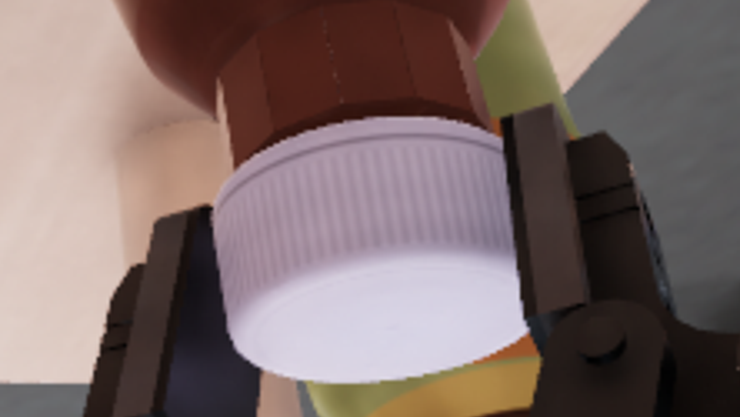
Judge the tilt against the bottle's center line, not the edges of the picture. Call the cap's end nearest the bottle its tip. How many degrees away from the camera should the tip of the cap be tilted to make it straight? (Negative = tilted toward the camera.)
2.5°
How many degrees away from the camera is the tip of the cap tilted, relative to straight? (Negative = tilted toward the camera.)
-2.5°
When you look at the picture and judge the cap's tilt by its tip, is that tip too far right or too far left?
The tip is too far right.
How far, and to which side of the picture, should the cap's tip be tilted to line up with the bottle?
3.6° to the left
